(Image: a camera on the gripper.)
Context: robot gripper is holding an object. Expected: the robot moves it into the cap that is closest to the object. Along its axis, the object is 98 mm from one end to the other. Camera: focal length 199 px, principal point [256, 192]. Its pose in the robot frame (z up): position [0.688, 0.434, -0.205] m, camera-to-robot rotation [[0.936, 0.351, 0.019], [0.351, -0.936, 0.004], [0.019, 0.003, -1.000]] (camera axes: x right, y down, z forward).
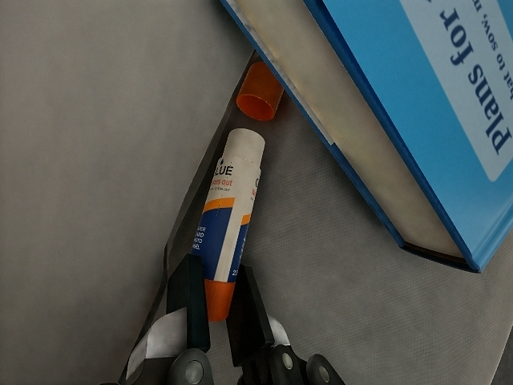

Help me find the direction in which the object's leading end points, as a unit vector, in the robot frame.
[-0.12, 0.95, -0.29]
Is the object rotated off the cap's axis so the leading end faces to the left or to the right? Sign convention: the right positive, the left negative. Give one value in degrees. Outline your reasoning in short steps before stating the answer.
Leading end at [246, 140]
50 mm back along its center line: [226, 216]
If it were straight, that would be at [217, 214]
The difference has a component of 8.6 px to the right
At about 1.74 px/mm, that's 8.6 / 1.74 = 4.9 mm
Its back end leans asin(4.9 / 50) = 6° that way, so its leading end points to the left
Final answer: -6
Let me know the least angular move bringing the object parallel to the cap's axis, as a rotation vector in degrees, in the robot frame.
[8, -1, -7]
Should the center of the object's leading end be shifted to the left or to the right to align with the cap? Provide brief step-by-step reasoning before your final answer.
Leading end at [246, 140], cap at [255, 108]
Gap along the axis ≈ 22.5 mm
Pushed straight in, it lands at [259, 109]
Its miss has a component of 4.0 px to the right
Scale that way ≈ 1.55 px/mm
Offset = 4.0 / 1.55 = 2.6 mm
Final answer: Left
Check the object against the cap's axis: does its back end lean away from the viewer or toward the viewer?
Toward
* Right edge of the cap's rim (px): [272, 116]
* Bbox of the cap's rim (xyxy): [237, 95, 272, 119]
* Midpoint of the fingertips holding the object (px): [212, 272]
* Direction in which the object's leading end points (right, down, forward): [0.22, -0.93, 0.29]
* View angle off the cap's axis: 60 degrees
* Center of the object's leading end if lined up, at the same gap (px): [243, 138]
